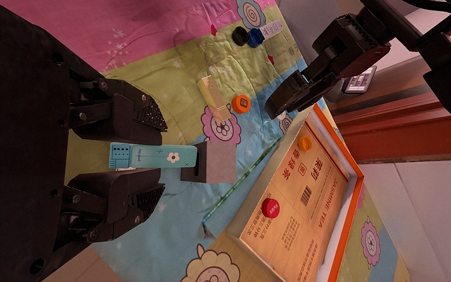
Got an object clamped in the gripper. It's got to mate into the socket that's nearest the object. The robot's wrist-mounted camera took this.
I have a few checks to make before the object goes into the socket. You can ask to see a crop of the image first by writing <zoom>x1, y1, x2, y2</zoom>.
<zoom>120, 110, 220, 210</zoom>
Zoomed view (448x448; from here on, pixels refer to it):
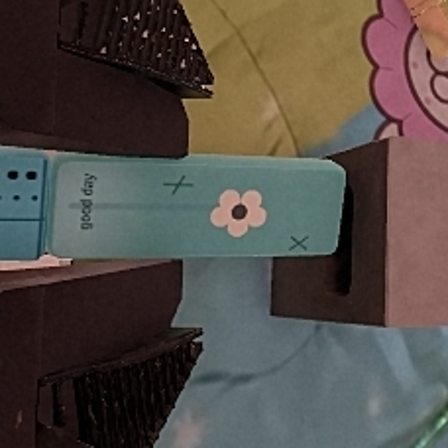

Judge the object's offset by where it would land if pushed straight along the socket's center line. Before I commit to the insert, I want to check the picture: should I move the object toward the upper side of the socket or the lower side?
Move it toward the lower side in the picture.

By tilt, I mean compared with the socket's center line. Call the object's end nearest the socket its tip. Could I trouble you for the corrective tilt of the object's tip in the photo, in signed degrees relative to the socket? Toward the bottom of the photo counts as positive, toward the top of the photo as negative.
+2°

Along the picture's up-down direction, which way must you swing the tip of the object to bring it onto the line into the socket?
Downward

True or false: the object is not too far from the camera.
True

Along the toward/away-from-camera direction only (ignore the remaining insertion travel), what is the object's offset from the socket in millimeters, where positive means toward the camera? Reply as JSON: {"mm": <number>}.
{"mm": 1.9}

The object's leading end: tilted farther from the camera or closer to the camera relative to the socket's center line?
closer

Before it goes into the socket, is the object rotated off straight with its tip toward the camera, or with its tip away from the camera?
It's rotated with its tip toward the camera.

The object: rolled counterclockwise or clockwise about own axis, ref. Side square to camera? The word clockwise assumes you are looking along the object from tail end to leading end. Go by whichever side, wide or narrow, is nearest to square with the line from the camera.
clockwise

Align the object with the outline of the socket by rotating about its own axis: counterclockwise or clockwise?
counterclockwise

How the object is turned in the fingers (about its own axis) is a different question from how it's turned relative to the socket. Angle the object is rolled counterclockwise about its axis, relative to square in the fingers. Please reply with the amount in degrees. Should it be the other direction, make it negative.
-15

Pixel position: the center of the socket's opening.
(338, 240)

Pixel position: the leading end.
(337, 207)

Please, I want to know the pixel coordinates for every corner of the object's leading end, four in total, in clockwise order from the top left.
(334, 159), (350, 169), (339, 255), (324, 242)

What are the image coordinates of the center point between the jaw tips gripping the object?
(168, 209)

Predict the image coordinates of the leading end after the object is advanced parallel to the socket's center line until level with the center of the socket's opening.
(343, 207)

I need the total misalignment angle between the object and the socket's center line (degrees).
3
